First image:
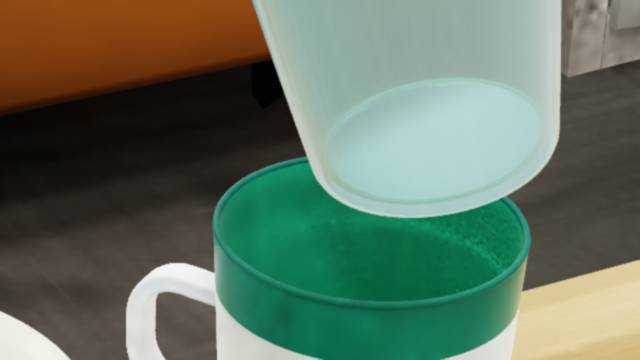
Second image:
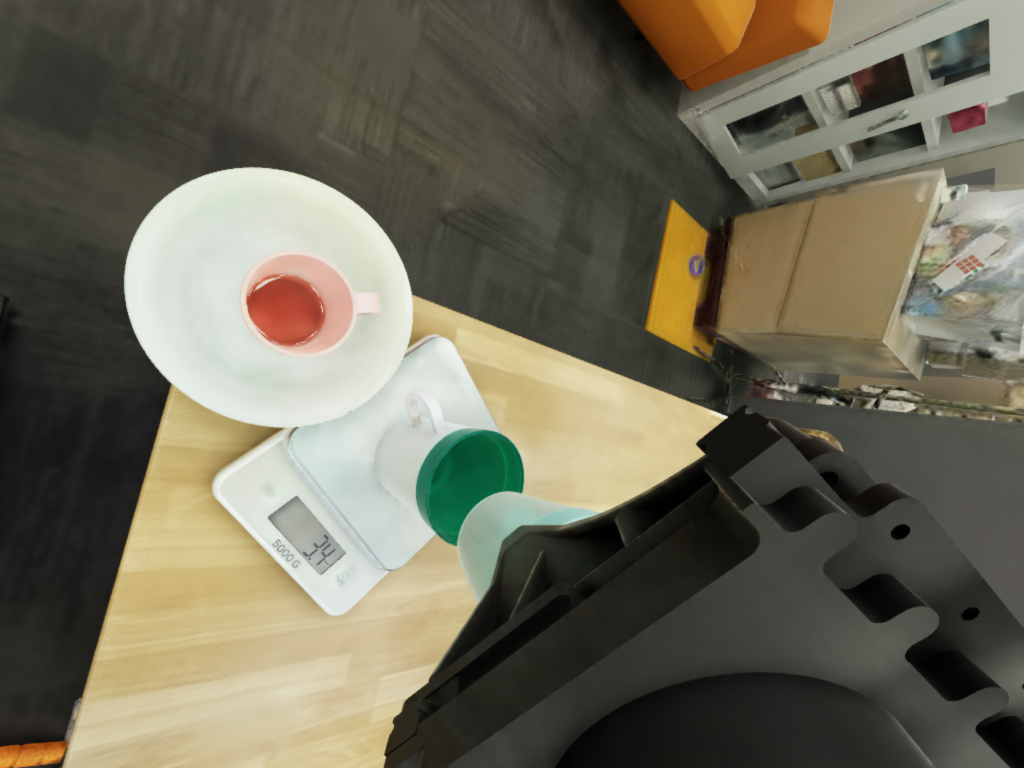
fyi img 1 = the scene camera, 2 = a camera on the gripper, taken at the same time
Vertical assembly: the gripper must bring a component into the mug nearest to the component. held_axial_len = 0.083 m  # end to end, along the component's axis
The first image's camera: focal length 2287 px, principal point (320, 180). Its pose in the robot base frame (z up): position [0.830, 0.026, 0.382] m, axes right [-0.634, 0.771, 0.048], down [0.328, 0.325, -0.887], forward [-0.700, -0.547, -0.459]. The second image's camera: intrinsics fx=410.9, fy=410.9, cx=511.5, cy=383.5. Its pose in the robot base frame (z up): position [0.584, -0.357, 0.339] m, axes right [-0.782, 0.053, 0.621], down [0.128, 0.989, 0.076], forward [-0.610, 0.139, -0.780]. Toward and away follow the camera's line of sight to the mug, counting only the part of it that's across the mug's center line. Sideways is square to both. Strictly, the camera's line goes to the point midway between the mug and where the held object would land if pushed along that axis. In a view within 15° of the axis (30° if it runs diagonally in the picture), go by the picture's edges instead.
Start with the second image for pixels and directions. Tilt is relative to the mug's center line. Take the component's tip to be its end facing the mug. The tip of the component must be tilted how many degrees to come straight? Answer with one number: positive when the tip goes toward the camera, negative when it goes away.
+13°
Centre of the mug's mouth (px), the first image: (371, 223)
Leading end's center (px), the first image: (435, 149)
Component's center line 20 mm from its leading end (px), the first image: (422, 73)
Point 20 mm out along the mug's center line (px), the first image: (376, 147)
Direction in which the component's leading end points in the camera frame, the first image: [0.16, 0.83, 0.54]
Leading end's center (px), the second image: (501, 538)
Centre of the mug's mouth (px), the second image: (479, 488)
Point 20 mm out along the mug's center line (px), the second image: (498, 497)
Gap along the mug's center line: 0.0290 m
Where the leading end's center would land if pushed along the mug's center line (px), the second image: (474, 521)
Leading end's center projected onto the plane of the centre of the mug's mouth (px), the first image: (426, 262)
